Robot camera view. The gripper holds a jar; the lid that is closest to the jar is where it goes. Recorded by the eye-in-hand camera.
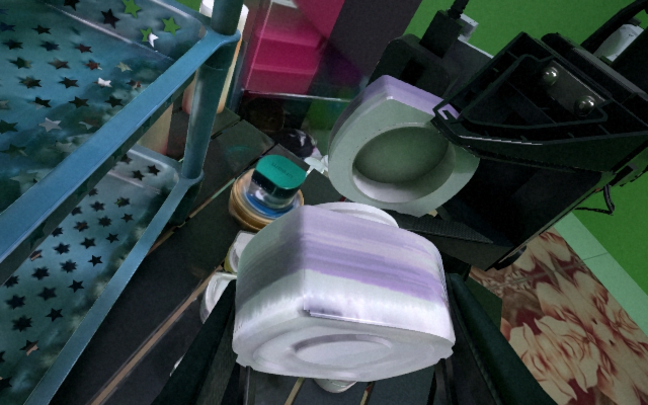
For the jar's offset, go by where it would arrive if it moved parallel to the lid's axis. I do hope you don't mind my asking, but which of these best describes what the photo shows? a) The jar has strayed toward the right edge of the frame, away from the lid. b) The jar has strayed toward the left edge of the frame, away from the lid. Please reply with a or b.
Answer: b

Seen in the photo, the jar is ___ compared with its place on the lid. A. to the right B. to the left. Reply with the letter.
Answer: B

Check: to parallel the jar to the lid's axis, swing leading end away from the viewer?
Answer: yes

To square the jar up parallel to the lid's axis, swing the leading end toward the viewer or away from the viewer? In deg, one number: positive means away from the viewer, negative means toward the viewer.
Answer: 6

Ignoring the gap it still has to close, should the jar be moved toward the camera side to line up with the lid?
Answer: No
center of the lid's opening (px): [403, 168]
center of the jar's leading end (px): [337, 238]
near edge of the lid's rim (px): [401, 127]
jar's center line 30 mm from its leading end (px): [343, 343]
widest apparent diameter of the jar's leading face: 123 px
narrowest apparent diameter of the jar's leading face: 64 px
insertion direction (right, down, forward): [-0.01, -0.74, 0.67]
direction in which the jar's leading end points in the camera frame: [-0.02, -0.81, 0.59]
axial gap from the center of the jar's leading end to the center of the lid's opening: 36.8 mm
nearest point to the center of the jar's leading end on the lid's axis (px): [421, 250]
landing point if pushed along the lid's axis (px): [334, 154]
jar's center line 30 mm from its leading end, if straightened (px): [342, 338]
